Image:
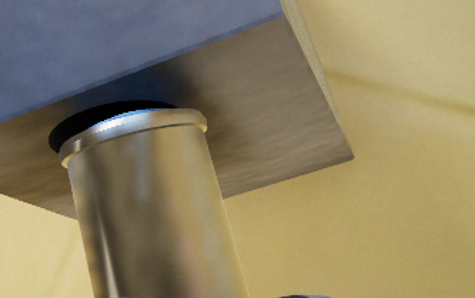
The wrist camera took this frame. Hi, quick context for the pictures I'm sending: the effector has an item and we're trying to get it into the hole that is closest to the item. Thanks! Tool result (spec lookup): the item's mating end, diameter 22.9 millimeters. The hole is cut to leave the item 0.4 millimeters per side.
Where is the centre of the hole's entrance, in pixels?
(119, 133)
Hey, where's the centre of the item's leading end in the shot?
(128, 116)
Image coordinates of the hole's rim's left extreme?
(49, 145)
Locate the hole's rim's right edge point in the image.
(188, 121)
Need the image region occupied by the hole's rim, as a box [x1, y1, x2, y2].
[48, 100, 187, 160]
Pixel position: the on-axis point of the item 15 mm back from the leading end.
(151, 213)
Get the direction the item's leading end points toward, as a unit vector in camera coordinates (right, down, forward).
[-0.25, -0.92, 0.31]
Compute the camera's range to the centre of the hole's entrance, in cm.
10.4 cm
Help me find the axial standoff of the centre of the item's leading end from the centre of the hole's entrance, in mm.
1.7
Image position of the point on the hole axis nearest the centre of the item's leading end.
(120, 142)
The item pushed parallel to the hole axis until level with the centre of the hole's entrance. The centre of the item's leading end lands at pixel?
(126, 107)
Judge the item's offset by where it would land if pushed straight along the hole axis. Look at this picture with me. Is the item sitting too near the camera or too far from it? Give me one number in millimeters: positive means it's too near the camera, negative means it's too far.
+9.5 mm
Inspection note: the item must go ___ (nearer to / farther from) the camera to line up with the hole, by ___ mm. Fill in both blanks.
Farther from, 9.5 mm
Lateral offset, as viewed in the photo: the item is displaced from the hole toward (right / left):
Right
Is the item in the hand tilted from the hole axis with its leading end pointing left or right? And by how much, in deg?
4° left
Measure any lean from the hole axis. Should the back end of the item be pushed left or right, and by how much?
Left, 4°
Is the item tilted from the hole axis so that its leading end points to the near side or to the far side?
Near side
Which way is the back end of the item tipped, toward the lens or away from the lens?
Away from the lens
